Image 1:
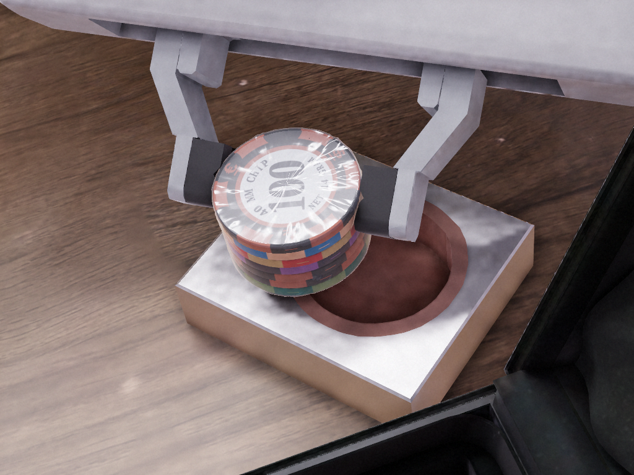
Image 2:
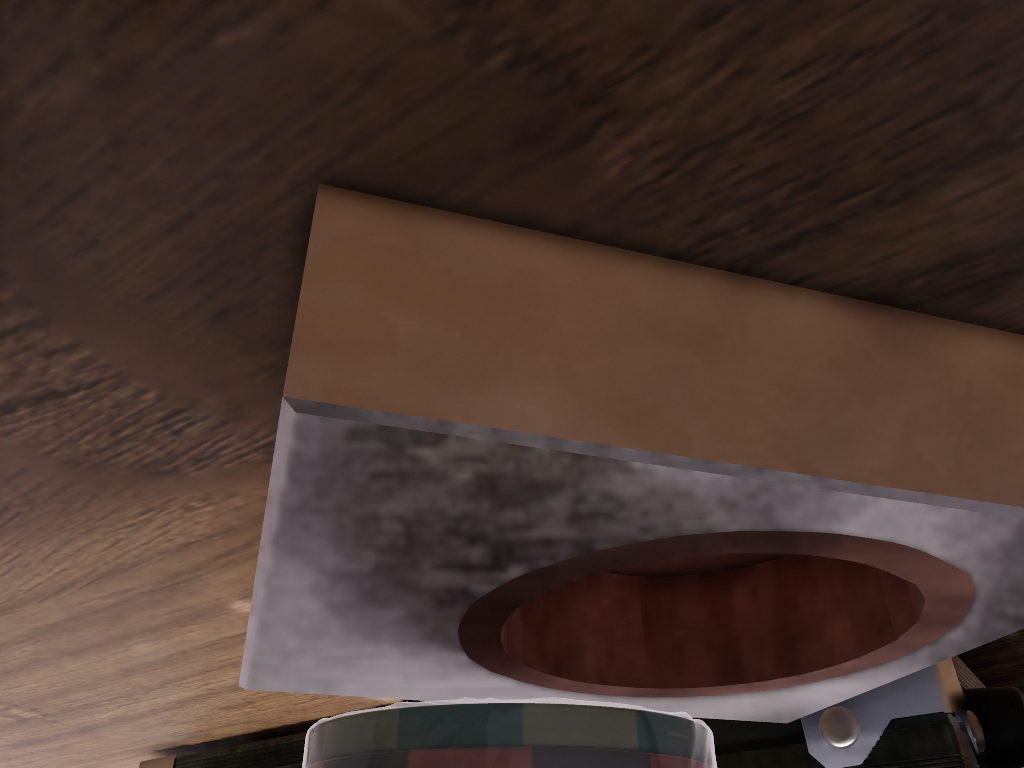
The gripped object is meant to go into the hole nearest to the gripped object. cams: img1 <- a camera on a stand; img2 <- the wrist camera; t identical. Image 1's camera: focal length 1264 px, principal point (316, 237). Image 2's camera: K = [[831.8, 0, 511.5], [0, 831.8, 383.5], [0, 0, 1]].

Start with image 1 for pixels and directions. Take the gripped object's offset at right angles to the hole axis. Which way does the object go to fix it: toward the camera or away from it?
Toward the camera, 5.8 mm.

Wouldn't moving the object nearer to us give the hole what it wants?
Yes

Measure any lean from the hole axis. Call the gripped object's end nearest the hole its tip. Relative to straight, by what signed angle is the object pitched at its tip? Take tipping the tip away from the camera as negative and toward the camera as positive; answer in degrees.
-3°

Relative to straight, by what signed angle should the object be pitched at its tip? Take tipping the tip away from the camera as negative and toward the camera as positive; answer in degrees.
+3°

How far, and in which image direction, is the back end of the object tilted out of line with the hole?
2° to the left

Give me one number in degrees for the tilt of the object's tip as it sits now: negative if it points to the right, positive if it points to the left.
-2°

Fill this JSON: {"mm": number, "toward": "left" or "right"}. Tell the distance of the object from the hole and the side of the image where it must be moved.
{"mm": 20.4, "toward": "right"}
